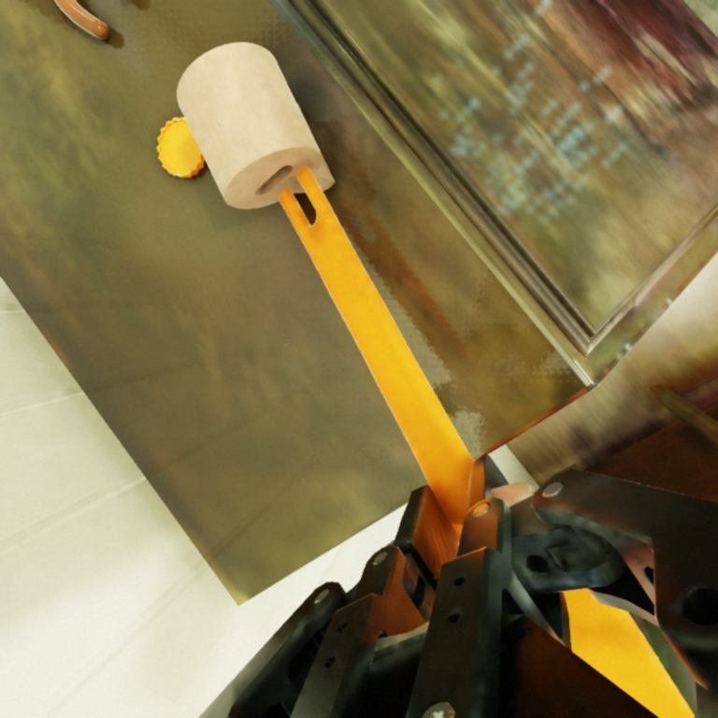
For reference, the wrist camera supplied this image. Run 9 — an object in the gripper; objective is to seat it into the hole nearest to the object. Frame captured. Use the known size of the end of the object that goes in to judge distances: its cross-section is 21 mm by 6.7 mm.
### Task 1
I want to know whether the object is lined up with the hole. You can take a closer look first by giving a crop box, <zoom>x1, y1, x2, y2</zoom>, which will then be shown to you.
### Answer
<zoom>170, 130, 370, 330</zoom>
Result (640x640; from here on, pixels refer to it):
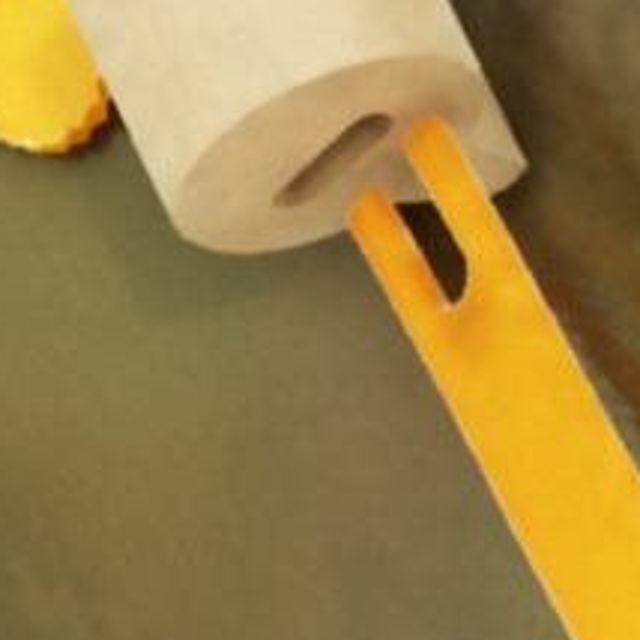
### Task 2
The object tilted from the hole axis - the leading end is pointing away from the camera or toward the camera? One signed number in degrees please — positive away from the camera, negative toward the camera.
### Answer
15
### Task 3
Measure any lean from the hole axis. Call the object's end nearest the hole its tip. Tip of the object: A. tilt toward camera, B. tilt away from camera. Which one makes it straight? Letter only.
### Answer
A
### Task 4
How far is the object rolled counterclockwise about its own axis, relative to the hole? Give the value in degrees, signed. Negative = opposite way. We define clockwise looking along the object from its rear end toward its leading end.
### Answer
0
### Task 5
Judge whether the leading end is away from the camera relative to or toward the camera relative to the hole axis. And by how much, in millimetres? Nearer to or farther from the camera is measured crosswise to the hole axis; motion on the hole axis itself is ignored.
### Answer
2 mm away
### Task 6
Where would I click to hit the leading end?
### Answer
[393, 167]
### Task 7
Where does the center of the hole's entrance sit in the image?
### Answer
[333, 162]
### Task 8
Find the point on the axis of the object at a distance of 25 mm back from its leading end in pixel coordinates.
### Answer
[469, 304]
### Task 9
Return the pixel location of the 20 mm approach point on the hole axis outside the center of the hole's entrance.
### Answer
[395, 291]
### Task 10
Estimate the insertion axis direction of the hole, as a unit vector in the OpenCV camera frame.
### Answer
[-0.43, -0.90, -0.01]
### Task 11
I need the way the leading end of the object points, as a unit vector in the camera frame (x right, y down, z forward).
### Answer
[-0.45, -0.85, 0.25]
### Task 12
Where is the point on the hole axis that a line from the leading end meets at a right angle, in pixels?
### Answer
[344, 185]
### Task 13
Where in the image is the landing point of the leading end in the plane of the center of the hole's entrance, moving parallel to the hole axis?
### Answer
[382, 144]
